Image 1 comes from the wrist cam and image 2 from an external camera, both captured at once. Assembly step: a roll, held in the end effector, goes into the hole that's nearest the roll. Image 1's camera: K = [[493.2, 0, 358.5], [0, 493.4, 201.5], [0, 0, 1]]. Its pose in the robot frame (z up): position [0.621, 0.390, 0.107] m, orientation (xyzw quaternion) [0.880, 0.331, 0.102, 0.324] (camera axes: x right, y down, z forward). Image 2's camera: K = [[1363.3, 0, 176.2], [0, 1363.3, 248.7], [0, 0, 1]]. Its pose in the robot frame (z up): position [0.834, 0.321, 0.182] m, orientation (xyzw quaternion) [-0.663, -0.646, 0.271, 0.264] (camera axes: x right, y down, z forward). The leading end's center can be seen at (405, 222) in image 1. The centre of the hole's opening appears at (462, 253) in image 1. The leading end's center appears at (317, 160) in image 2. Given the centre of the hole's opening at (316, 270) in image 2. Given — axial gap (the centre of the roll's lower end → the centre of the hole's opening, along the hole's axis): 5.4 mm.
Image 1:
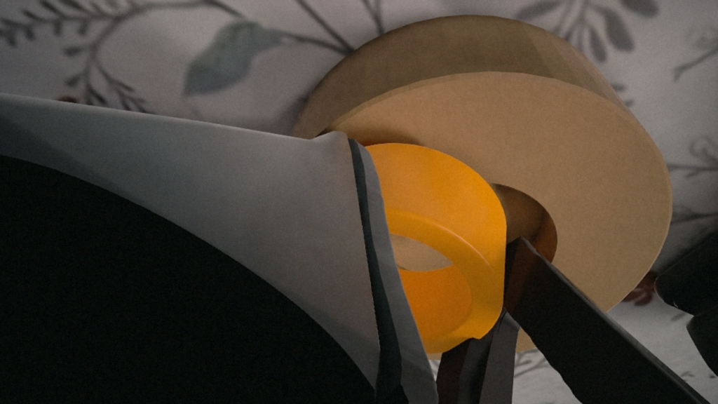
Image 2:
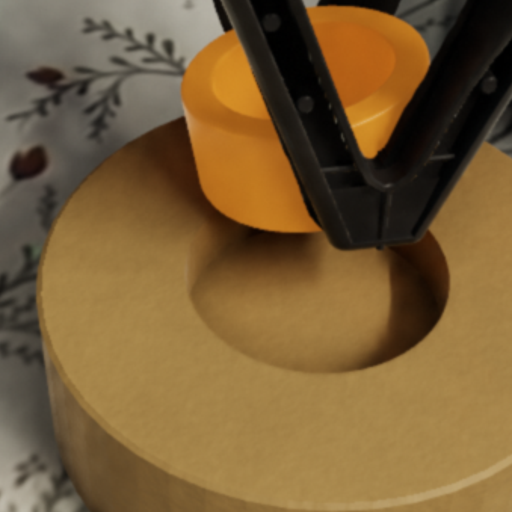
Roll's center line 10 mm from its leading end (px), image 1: (396, 259)
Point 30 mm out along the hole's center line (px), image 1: (484, 375)
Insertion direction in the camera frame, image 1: [0.03, -0.64, 0.77]
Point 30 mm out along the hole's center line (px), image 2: (328, 122)
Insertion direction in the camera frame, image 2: [0.02, 0.70, 0.71]
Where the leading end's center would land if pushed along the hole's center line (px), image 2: (315, 184)
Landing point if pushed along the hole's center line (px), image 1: (404, 205)
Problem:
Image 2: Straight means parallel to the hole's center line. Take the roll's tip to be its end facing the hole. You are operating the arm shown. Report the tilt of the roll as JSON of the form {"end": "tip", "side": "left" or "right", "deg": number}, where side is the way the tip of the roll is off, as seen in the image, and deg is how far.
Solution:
{"end": "tip", "side": "right", "deg": 11}
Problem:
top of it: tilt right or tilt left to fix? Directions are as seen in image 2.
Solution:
right
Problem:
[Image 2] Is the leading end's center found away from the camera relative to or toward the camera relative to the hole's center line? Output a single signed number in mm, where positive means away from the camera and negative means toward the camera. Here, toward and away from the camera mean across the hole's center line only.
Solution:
19.6
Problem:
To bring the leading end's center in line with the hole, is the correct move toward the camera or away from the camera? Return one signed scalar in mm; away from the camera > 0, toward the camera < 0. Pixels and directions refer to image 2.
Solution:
-19.6
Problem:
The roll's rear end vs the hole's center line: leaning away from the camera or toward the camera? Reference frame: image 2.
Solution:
Away
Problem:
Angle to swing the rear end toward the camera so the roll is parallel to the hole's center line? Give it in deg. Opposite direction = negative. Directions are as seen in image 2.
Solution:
6
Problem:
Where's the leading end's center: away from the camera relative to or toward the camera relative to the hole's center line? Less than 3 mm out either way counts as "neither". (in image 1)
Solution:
Toward
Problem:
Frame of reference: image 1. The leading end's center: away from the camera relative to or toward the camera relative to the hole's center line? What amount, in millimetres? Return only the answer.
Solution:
Toward, 16.2 mm
